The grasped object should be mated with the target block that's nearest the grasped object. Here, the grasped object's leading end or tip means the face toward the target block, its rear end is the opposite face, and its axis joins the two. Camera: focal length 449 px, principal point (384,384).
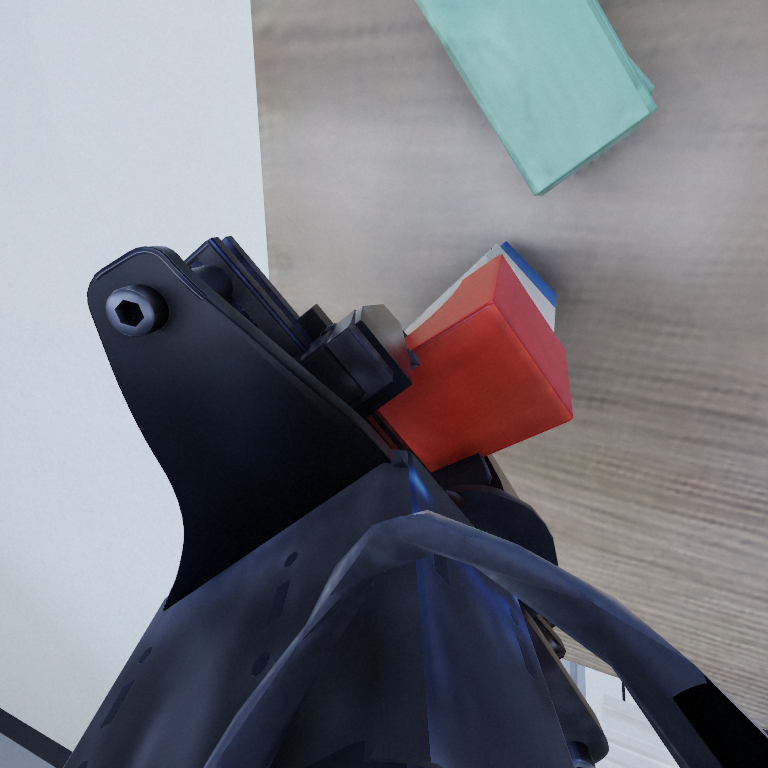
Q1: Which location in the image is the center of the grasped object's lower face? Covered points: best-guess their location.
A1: (434,362)

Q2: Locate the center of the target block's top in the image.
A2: (441,359)

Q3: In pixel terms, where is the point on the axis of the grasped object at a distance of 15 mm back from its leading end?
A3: (423,391)

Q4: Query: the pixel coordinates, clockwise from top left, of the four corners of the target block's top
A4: (349,380), (484,253), (556,334), (408,444)

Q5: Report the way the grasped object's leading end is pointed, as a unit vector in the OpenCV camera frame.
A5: [0.27, -0.52, 0.81]

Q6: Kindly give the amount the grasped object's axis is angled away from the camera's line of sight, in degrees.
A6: 31.0 degrees

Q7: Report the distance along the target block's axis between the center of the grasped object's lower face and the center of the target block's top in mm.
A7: 18 mm

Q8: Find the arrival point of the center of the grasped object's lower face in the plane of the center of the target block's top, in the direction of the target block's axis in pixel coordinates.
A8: (450,342)

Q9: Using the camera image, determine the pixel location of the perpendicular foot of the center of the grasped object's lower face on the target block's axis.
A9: (425,381)

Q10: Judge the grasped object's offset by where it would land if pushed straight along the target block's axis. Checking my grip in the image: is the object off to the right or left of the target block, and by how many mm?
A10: Right, 2 mm

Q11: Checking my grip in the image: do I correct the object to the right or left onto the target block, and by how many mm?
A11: Left, 2 mm

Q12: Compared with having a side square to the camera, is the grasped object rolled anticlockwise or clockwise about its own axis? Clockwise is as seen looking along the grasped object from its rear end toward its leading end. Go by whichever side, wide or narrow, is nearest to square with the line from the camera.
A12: clockwise

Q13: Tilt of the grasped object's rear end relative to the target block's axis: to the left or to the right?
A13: right

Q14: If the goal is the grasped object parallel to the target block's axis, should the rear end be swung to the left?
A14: yes

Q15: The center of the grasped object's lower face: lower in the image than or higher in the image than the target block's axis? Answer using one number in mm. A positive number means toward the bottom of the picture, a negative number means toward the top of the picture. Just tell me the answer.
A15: -6

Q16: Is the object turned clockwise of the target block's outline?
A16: Yes.

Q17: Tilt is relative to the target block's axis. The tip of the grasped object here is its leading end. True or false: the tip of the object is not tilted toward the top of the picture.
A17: False

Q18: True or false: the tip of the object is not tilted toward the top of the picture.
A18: False
